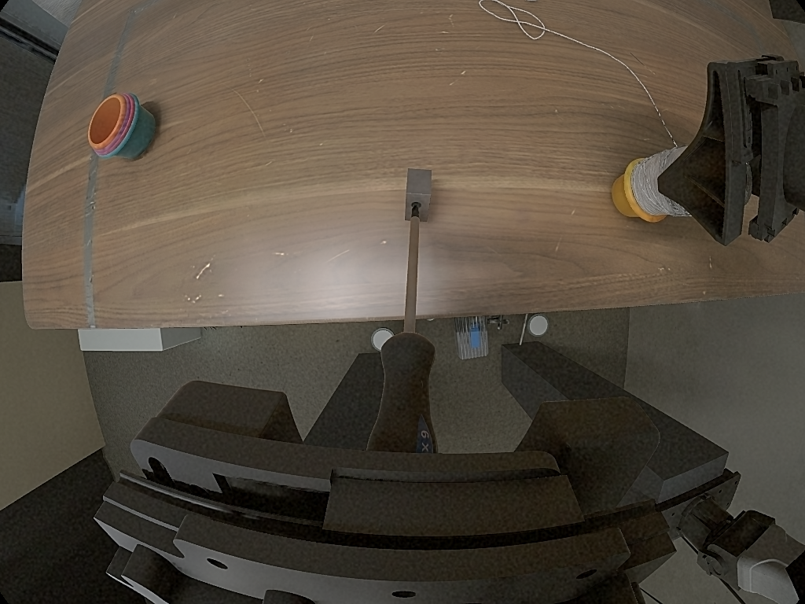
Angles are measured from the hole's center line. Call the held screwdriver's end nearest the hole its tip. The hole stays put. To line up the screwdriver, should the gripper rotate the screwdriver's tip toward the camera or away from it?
Rotate the tip 10° toward the camera.
